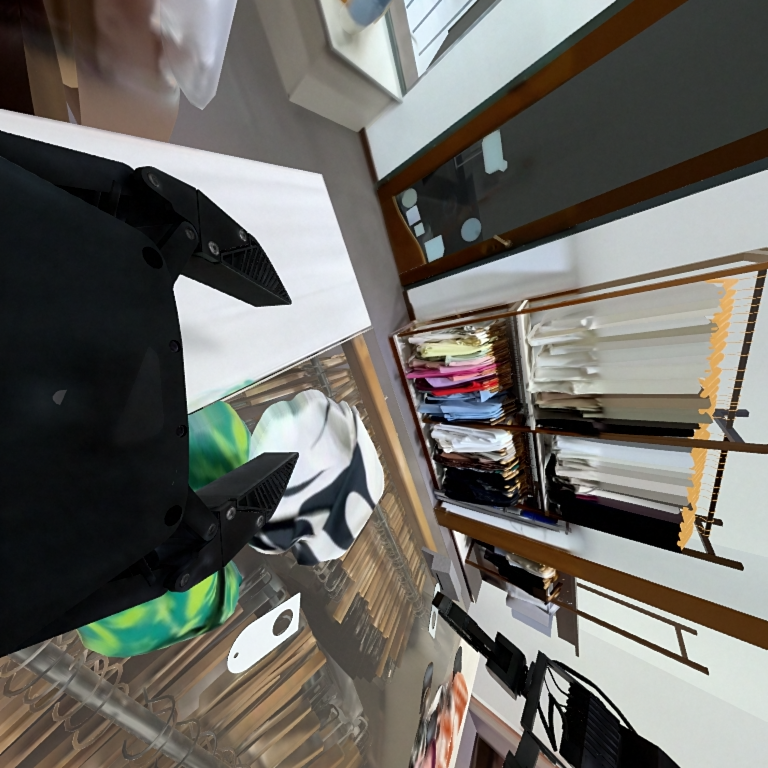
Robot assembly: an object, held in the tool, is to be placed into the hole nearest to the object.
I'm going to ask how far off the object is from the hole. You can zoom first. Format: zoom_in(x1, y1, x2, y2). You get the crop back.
zoom_in(390, 550, 500, 660)
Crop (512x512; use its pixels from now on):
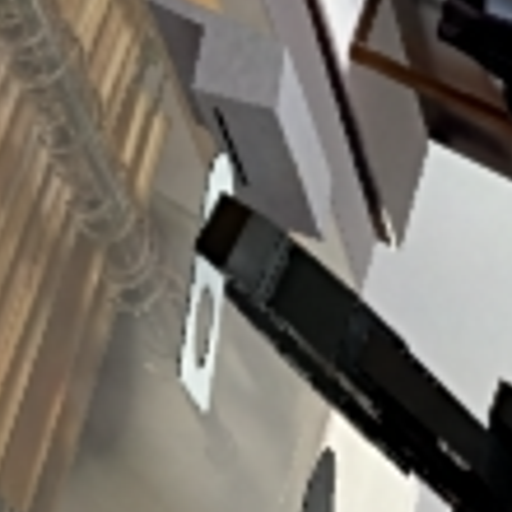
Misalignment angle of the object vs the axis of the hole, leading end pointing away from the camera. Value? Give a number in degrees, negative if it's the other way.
-7
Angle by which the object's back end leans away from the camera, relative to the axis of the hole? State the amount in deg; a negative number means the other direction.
7
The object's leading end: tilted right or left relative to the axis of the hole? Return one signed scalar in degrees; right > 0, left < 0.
-2
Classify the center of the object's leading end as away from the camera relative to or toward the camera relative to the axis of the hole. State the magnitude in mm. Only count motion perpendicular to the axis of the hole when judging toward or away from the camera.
Unclear from this view: probably between 0 mm and 20 mm away. I'd look again from closer, or from another side.
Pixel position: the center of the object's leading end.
(226, 156)
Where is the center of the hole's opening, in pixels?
(231, 147)
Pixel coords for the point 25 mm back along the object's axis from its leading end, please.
(217, 218)
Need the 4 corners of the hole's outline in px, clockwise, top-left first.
(216, 115), (221, 116), (246, 179), (240, 177)
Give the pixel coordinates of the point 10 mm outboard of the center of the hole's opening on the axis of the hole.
(227, 170)
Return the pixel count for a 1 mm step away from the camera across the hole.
1.0
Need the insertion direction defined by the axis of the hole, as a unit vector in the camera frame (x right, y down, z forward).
[0.38, -0.44, 0.81]
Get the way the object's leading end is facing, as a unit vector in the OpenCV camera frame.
[0.35, -0.56, 0.75]
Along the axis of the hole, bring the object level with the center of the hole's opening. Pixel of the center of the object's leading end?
(227, 151)
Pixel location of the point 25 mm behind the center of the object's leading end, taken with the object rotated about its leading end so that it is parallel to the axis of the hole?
(216, 215)
